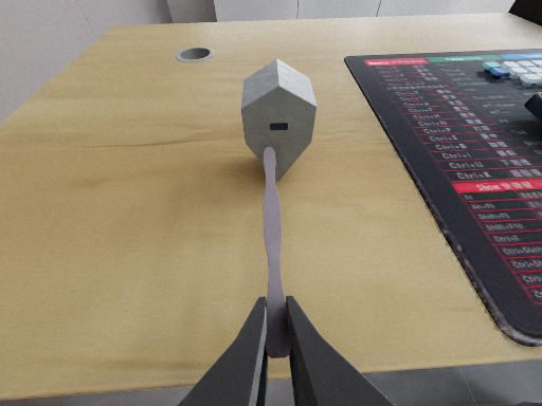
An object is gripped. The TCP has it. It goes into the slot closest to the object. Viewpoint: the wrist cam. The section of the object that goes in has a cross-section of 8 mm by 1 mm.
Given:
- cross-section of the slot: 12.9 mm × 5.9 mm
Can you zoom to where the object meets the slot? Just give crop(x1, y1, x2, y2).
crop(220, 100, 330, 210)
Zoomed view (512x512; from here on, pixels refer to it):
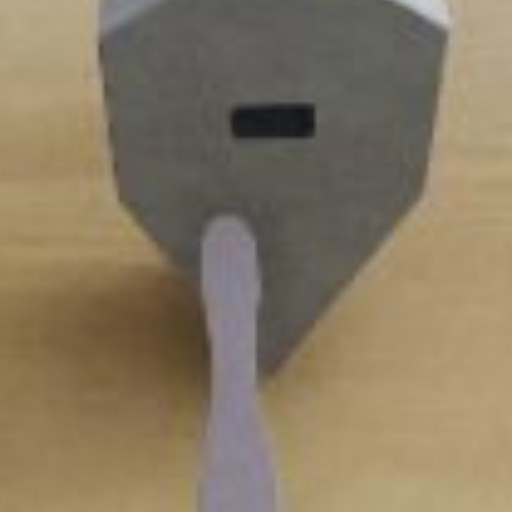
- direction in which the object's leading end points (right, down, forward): [-0.04, -0.80, 0.60]
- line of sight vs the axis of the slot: 34°
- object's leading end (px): (226, 216)
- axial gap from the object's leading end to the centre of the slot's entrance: 16.6 mm
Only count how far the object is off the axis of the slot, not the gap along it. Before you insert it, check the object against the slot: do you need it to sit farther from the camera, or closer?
Closer
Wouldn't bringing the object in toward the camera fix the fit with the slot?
Yes
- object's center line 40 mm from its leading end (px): (235, 427)
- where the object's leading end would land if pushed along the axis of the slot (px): (224, 147)
